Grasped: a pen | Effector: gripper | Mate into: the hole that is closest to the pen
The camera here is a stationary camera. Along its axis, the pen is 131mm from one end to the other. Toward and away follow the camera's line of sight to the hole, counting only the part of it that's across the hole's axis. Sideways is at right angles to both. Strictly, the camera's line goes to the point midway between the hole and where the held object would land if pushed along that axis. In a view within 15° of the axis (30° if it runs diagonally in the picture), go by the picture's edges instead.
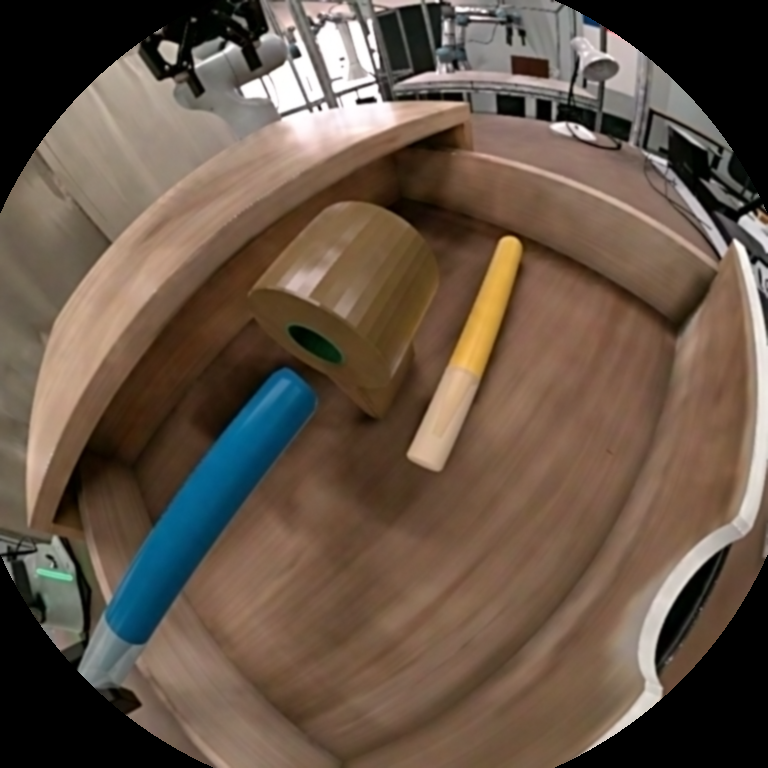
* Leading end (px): [300, 383]
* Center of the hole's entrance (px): [314, 344]
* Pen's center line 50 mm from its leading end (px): [186, 529]
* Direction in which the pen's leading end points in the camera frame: [0.54, -0.73, 0.43]
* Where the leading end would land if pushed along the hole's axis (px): [321, 349]

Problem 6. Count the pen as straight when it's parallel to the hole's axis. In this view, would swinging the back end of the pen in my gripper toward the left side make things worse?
Yes

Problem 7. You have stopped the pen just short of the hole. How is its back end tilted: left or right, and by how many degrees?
Left, 10°

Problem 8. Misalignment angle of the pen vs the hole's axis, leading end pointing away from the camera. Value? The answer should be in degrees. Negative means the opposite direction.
5

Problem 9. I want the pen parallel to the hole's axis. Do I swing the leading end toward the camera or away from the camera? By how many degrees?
Toward, 5°
